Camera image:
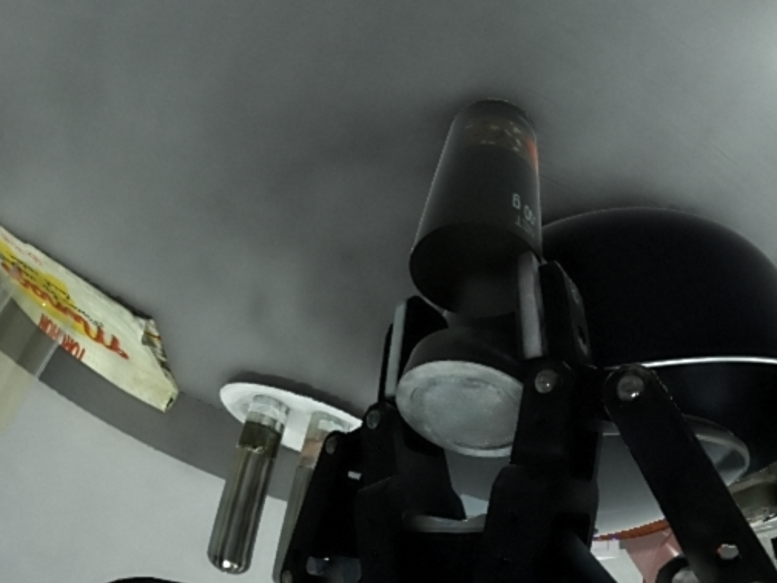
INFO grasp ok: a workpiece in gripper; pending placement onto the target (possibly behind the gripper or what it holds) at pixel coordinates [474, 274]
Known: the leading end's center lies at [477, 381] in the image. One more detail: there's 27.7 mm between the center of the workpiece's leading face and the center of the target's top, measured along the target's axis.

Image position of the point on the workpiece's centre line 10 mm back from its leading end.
[470, 408]

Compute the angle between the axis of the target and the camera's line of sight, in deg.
46.7°

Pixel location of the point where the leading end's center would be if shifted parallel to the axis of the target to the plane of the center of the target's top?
[485, 305]

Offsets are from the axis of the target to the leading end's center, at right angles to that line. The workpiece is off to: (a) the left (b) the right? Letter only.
b

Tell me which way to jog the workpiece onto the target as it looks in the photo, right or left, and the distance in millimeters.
Left, 4 millimeters

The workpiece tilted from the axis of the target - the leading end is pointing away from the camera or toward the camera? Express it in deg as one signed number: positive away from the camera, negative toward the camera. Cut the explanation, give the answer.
11.2

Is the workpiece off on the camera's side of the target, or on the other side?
the other side

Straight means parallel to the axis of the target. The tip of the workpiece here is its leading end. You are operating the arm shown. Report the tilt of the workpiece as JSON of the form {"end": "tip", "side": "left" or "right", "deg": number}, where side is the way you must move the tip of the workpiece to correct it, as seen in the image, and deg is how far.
{"end": "tip", "side": "left", "deg": 7.9}

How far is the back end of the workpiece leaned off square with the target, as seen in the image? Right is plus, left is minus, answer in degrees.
-7.9°
